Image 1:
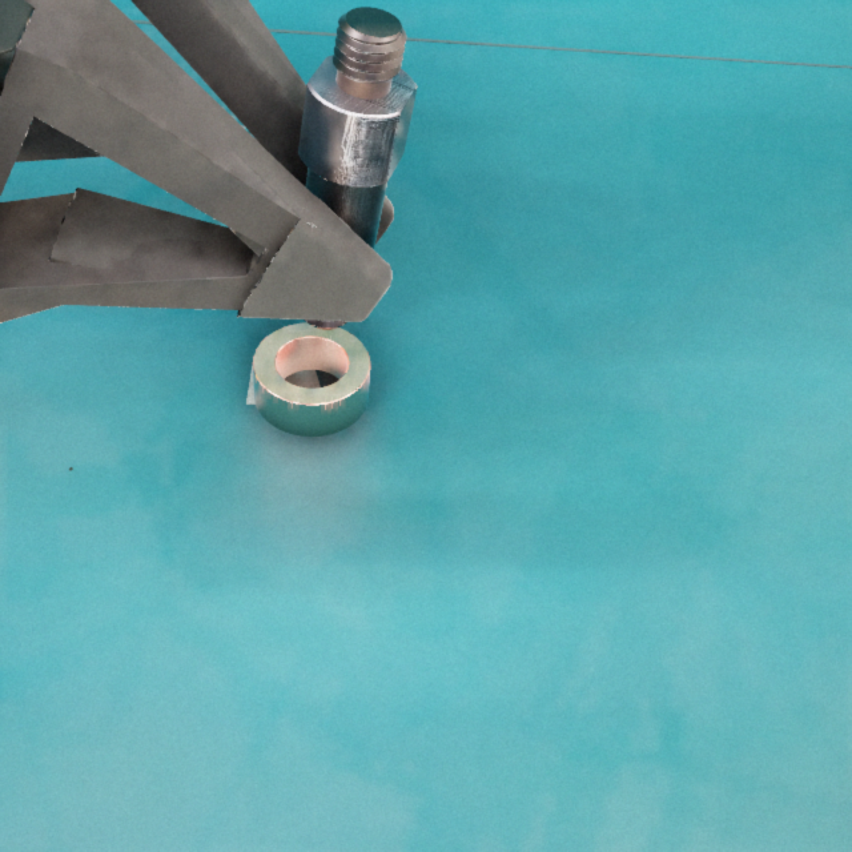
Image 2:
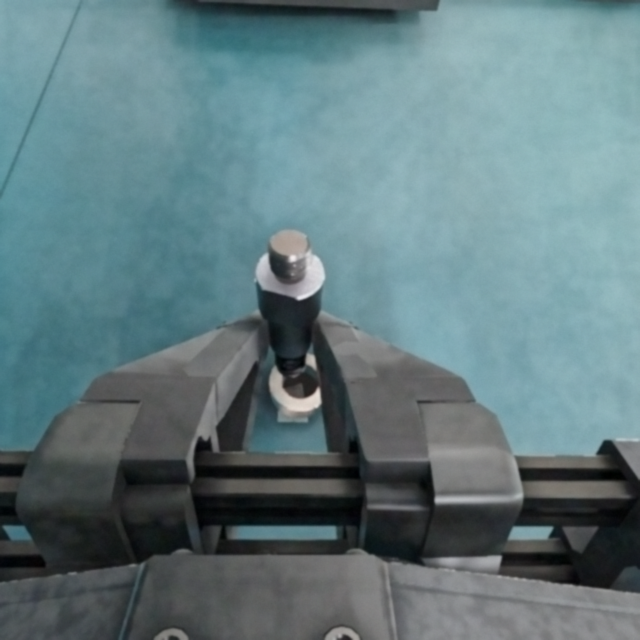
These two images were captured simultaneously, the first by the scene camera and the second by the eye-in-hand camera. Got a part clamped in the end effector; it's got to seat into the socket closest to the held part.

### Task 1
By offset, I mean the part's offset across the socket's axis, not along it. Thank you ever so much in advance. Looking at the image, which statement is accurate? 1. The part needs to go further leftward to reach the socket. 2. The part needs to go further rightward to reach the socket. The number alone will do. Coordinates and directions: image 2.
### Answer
2
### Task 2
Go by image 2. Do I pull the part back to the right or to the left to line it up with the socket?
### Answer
right
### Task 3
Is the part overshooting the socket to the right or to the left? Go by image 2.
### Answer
left
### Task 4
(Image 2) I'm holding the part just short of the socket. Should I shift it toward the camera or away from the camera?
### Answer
I should shift it toward the camera.
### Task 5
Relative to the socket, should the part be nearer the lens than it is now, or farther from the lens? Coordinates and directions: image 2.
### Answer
Nearer
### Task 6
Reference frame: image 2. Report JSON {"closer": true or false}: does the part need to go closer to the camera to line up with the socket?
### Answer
{"closer": true}
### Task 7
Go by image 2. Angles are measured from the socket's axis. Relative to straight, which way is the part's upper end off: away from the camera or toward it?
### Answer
Its upper end is off away from the camera.
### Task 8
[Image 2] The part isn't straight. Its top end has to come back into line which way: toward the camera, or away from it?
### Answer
toward
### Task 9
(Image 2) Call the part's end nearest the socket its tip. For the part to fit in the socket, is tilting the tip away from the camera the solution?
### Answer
Yes
